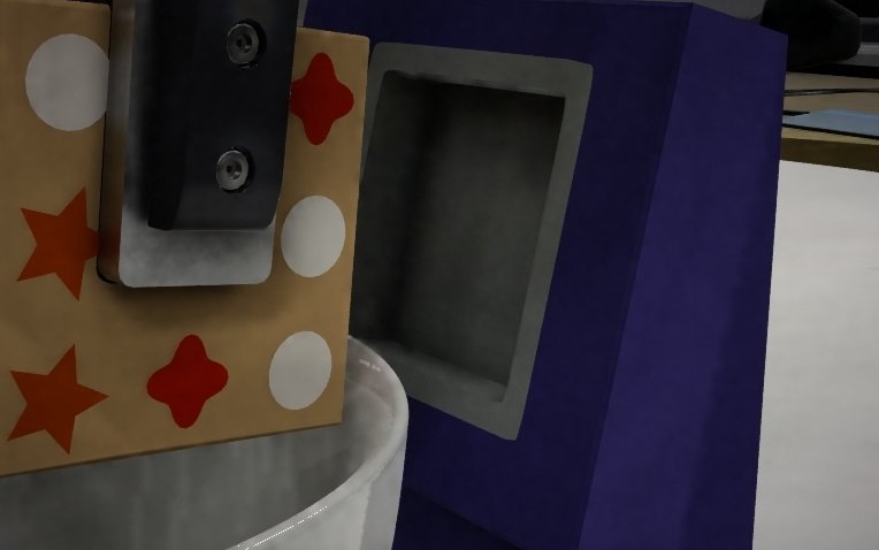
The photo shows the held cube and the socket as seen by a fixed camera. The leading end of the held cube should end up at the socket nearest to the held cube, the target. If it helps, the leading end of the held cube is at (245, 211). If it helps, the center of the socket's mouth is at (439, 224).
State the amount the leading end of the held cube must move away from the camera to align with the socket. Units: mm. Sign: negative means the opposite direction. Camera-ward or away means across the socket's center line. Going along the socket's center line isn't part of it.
+27.9
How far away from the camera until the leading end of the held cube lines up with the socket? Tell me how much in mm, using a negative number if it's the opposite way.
+27.9
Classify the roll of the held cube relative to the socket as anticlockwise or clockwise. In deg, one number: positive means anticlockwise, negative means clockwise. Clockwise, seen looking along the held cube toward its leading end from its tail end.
+3
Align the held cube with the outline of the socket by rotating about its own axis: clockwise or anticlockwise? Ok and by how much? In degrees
3 degrees clockwise
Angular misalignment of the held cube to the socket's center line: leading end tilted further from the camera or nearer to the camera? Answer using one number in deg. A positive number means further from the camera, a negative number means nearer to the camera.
+8
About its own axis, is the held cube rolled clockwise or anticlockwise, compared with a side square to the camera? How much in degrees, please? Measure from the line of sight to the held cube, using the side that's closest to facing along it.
7 degrees clockwise
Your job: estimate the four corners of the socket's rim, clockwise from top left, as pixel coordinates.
(383, 67), (568, 90), (504, 406), (332, 334)
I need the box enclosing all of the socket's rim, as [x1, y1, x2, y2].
[332, 67, 568, 406]
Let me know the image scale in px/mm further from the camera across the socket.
3.2
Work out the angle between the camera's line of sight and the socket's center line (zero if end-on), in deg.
51
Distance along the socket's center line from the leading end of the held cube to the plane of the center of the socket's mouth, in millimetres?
59.7 mm
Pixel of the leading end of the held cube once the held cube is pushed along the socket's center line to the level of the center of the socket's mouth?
(532, 252)
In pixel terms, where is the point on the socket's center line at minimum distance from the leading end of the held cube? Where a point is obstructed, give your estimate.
(164, 182)
